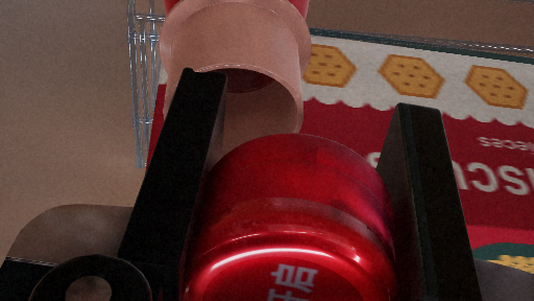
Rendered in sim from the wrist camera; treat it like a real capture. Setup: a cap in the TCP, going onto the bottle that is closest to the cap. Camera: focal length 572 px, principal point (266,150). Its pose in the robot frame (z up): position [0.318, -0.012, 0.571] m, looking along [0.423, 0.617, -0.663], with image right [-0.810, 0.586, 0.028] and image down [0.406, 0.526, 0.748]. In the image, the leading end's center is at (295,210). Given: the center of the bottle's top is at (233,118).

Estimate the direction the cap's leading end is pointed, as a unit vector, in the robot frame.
[0.02, 0.26, -0.97]
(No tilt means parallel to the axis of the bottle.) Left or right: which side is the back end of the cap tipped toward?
Left
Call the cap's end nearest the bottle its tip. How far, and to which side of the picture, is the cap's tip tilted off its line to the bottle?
8° to the right
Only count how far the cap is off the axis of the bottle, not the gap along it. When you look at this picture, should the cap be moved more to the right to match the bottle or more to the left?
left
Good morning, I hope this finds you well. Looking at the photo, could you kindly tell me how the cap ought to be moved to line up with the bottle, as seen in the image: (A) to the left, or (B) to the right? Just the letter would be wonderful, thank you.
A
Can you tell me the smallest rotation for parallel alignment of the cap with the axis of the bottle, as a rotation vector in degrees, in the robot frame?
[-15, 1, 0]
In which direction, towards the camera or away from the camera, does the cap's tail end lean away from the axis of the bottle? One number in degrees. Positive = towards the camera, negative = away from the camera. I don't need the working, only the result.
13
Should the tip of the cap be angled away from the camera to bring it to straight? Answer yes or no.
no
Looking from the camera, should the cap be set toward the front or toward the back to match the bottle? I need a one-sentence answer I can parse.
It should be set toward the front.
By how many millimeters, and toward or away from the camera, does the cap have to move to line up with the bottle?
0.8 mm toward the camera.
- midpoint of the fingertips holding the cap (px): (302,138)
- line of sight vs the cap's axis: 41°
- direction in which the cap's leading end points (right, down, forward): [0.11, -0.58, 0.81]
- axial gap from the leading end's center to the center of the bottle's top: 18.5 mm
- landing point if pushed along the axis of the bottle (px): (288,120)
